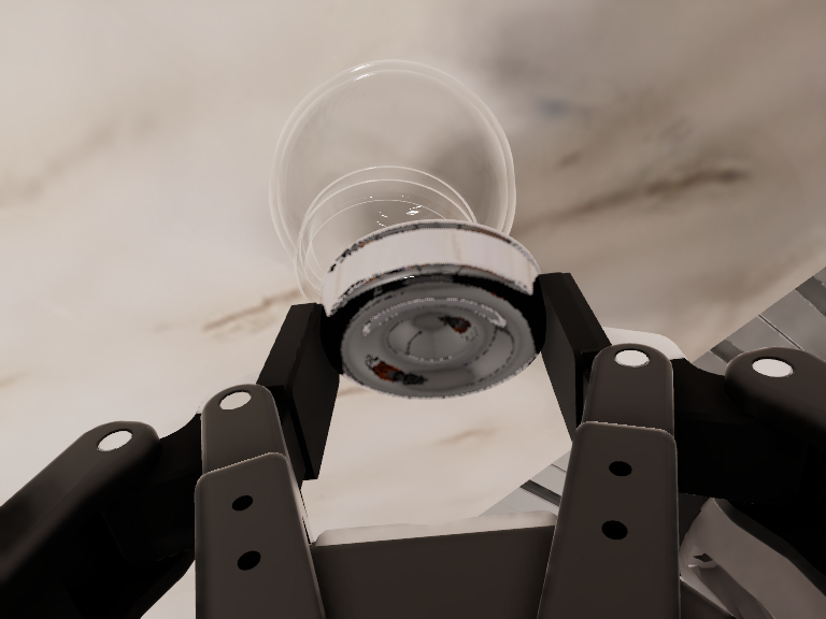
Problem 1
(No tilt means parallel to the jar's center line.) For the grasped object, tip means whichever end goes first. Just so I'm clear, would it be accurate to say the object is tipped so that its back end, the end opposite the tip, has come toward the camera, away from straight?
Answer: No

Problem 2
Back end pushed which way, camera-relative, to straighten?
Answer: Toward the camera.

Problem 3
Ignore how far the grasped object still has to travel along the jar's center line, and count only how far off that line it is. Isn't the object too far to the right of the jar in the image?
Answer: Yes

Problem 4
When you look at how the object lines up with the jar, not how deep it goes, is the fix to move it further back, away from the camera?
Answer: Yes

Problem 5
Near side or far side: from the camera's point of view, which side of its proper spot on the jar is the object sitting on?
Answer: Near side

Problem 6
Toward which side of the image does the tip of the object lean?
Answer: Left

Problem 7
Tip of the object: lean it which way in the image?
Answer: Right

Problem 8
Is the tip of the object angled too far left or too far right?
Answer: Too far left
